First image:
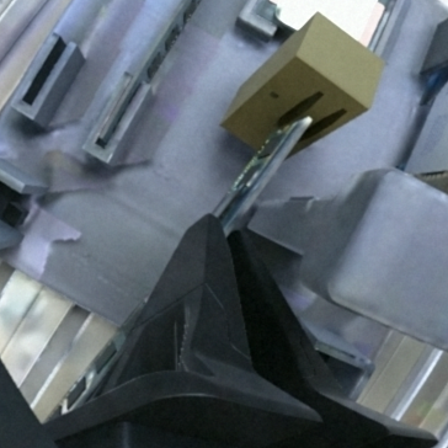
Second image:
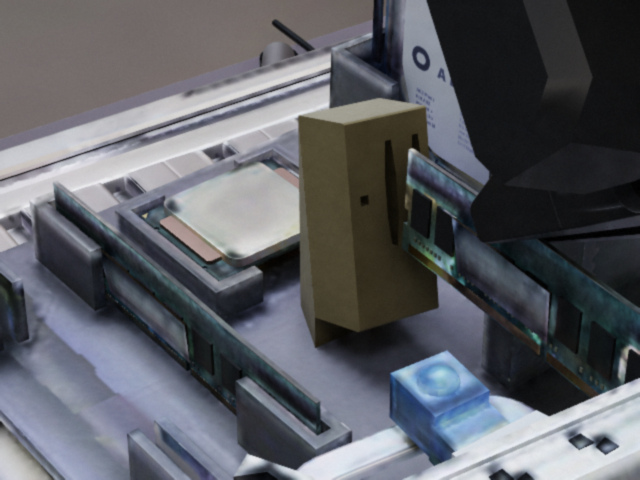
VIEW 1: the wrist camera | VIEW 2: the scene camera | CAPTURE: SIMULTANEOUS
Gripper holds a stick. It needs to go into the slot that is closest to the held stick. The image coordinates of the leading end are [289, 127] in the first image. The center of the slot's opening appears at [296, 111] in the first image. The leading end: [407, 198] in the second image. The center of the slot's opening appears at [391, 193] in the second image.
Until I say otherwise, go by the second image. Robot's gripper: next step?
Swing the stick's tail end 15° toward the top of the picture and 3° further from the camera, pivoting on its leading end. Then push it straight in.
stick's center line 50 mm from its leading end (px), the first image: [198, 246]
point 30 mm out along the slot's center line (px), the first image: [264, 183]
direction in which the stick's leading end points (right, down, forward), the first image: [0.60, -0.74, 0.31]
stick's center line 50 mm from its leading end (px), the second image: [503, 271]
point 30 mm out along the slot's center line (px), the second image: [459, 209]
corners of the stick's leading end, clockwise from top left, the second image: [408, 149], [413, 148], [405, 246], [401, 247]
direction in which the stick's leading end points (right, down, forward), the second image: [-0.46, -0.40, 0.79]
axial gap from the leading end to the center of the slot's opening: 6.9 mm
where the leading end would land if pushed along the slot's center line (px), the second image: [392, 195]
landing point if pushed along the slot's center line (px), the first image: [296, 111]

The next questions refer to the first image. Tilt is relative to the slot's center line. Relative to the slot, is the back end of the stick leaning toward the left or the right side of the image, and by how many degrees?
Toward the left side, 12 degrees
